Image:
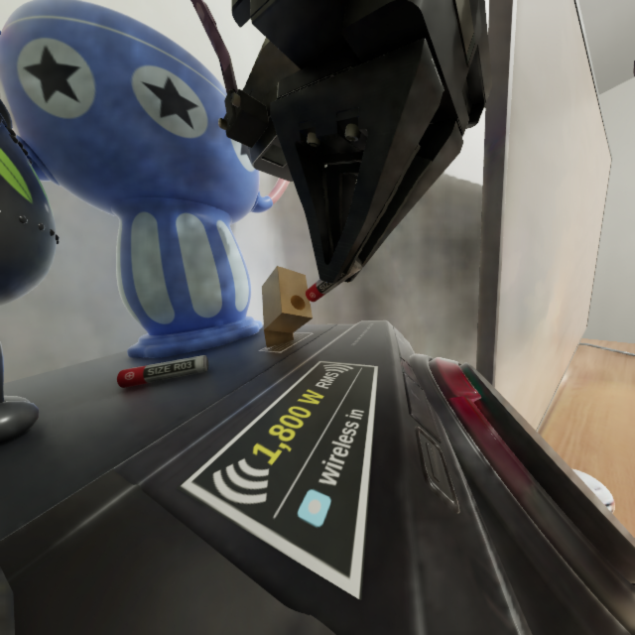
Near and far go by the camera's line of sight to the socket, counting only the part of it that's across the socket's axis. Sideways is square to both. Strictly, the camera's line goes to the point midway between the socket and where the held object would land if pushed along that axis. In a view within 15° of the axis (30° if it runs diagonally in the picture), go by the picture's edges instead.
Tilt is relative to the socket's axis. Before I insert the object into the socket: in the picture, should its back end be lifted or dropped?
Lifted

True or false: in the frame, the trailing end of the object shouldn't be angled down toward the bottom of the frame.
True

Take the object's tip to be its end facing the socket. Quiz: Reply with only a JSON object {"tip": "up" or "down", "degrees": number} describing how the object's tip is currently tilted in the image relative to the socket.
{"tip": "up", "degrees": 3.0}

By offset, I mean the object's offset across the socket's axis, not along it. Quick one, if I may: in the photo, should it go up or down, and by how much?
Up, 2.6 mm

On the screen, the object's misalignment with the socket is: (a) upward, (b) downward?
(b) downward

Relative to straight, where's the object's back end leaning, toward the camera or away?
It's leaning toward the camera.
